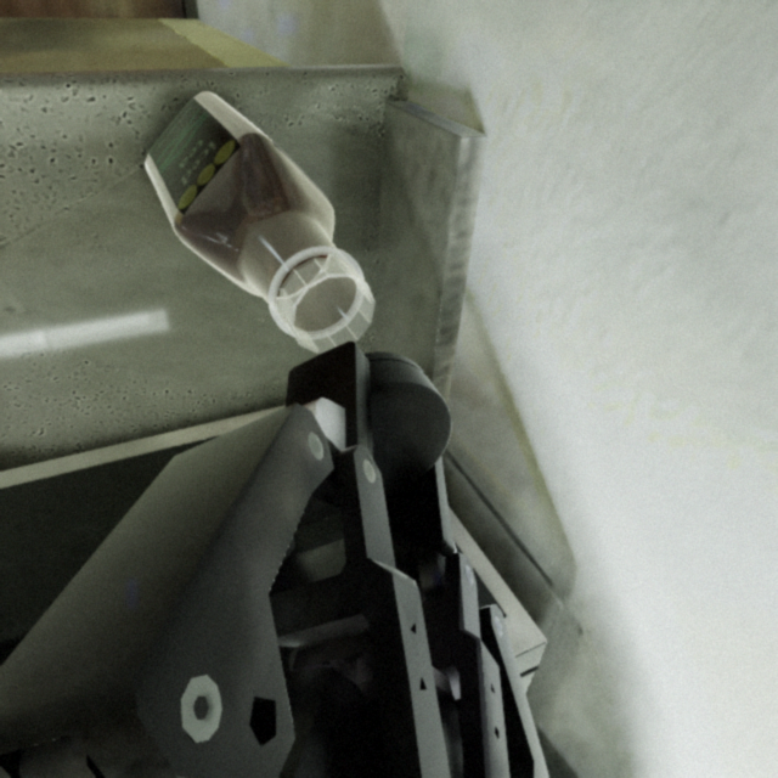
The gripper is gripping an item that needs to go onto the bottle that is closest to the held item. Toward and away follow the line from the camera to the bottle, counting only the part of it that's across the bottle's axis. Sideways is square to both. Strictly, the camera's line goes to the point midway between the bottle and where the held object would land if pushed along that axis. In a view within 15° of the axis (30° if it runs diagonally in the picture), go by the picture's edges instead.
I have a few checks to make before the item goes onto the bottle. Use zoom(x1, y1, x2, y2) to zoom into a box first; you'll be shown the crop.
zoom(190, 200, 540, 550)
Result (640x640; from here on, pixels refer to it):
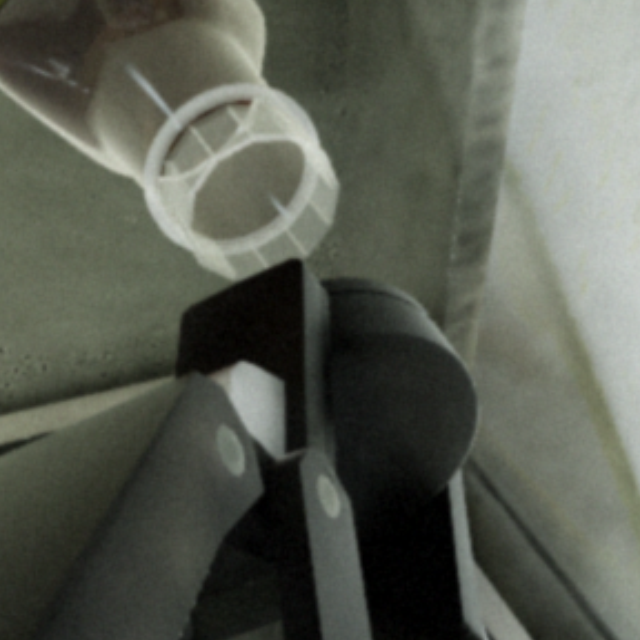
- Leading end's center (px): [324, 380]
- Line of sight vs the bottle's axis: 35.9 degrees
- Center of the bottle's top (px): [263, 210]
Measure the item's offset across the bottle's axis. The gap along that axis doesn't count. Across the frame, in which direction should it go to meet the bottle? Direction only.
right
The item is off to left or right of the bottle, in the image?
Left
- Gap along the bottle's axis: 54.5 mm
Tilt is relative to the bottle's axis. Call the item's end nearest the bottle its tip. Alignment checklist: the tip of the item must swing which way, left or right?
left
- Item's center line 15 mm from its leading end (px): [355, 436]
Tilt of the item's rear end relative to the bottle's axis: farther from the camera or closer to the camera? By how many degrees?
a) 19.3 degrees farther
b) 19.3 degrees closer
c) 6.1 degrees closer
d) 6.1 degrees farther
c
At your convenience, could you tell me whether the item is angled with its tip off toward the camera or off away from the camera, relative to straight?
Away
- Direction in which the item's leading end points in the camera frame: [-0.34, -0.53, 0.78]
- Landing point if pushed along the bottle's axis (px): [211, 219]
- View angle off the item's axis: 39.5 degrees
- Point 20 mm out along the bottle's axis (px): [303, 259]
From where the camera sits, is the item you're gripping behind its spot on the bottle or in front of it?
In front
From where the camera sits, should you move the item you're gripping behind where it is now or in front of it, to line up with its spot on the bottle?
Behind
